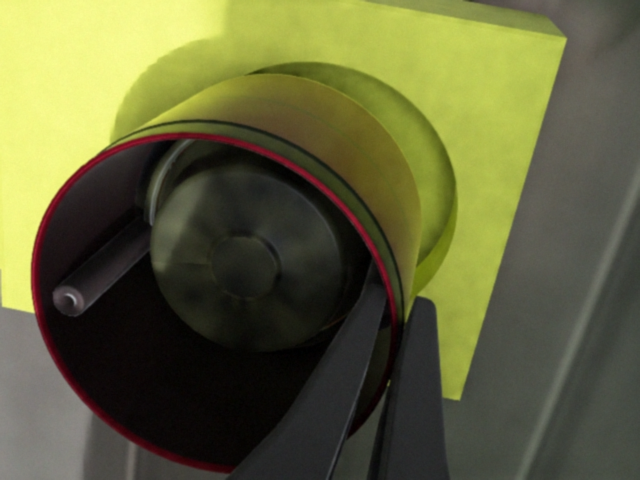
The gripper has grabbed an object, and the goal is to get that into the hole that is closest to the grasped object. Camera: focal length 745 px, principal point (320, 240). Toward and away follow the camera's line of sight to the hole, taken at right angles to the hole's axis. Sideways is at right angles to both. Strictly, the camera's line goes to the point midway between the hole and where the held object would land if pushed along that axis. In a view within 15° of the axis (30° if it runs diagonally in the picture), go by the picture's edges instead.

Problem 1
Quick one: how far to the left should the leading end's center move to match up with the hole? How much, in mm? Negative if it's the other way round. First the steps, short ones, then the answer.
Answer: Leading end at (279, 216), hole at (311, 206)
Gap along the axis ≈ 5.1 mm
Pushed straight in, it lands at (282, 207)
Its miss has a component of 26.0 px to the left
Scale that way ≈ 4.23 px/mm
Offset = 26.0 / 4.23 = 6.1 mm
Answer: -6.1

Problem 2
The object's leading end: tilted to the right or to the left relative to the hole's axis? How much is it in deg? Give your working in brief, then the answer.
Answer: Leading end at (279, 216)
50 mm back along its center line: (207, 318)
If it were straight, that would be at (227, 331)
The difference has a component of 23.3 px to the left
At about 5.87 px/mm, that's 23.3 / 5.87 = 4.0 mm
Its tail end leans asin(4.0 / 50) = 5° that way, so its leading end points to the right
Answer: 5° right

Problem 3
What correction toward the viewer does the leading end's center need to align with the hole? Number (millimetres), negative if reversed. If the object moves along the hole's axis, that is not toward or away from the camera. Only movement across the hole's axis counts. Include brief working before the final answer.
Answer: Leading end at (279, 216), hole at (311, 206)
Gap along the axis ≈ 5.1 mm
Pushed straight in, it lands at (282, 207)
Its miss has a component of 11.9 px away from the viewer
Scale that way ≈ 3.85 px/mm
Offset = 11.9 / 3.85 = 3.1 mm
Answer: 3.1

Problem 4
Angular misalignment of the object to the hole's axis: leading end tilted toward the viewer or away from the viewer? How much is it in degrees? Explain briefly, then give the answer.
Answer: Leading end at (279, 216)
50 mm back along its center line: (207, 318)
If it were straight, that would be at (227, 331)
The difference has a component of 4.2 px toward the viewer
At about 4.85 px/mm, that's 4.2 / 4.85 = 0.9 mm
Its tail end leans asin(0.9 / 50) = 1° that way, so its leading end points away from the viewer
Answer: 1° away

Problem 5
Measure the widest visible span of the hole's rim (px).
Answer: 289

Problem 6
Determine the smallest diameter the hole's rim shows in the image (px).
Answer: 264

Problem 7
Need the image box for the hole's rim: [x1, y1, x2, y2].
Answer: [171, 62, 457, 329]

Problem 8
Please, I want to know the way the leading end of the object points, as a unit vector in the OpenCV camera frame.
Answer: [0.20, -0.38, 0.91]
